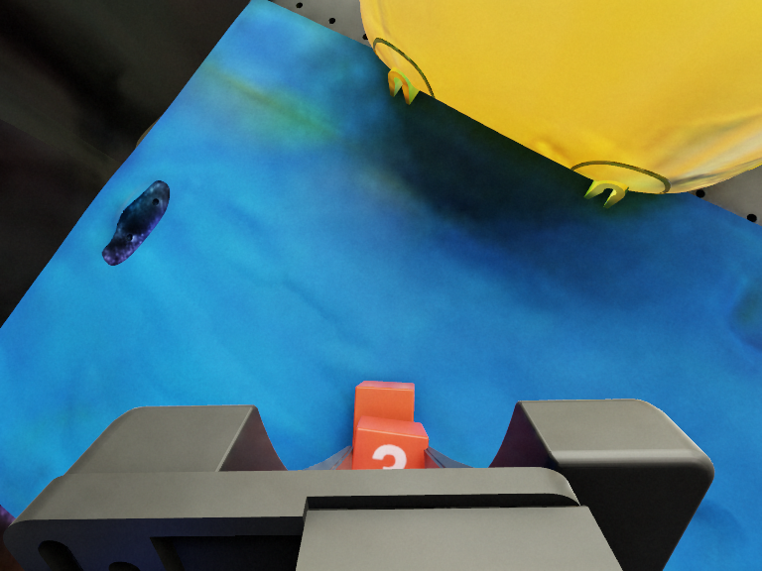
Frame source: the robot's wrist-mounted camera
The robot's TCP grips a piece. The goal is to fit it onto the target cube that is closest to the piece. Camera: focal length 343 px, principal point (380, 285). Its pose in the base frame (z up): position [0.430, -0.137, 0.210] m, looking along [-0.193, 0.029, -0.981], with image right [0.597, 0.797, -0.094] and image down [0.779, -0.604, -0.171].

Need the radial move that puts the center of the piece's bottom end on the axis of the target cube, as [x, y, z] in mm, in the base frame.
[-12.9, 6.7, 0.0]
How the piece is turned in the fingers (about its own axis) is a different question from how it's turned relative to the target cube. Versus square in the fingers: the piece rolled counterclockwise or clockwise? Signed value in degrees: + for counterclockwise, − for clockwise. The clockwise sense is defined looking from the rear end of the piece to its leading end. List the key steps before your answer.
Across its leading end, its midline runs from (357, 447) to (418, 455)
Square in the fingers, that would run from (356, 451) to (419, 450)
So it's rolled about 8° clockwise
Answer: -8
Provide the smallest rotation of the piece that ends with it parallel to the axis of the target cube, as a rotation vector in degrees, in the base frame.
[5, -1, 0]
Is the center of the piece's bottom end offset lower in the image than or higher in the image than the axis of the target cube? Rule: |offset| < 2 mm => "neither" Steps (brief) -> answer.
Leading end at (387, 451), target cube at (383, 419)
Gap along the axis ≈ 2.0 mm
Pushed straight on, it lands at (388, 450)
Its miss has a component of 31.0 px down in the image
Scale that way ≈ 2.17 px/mm
Offset = 31.0 / 2.17 = 14.3 mm
Answer: Lower
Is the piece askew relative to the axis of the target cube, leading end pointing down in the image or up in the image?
Down
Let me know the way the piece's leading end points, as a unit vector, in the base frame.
[-0.02, -0.08, -1.00]
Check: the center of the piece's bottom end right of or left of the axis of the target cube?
Right
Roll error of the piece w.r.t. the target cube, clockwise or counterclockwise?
Clockwise
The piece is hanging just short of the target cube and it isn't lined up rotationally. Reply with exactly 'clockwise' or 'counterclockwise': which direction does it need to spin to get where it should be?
counterclockwise
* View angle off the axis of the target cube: 12 degrees
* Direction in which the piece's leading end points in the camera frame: [0.02, 0.20, 0.98]
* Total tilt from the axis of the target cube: 5 degrees
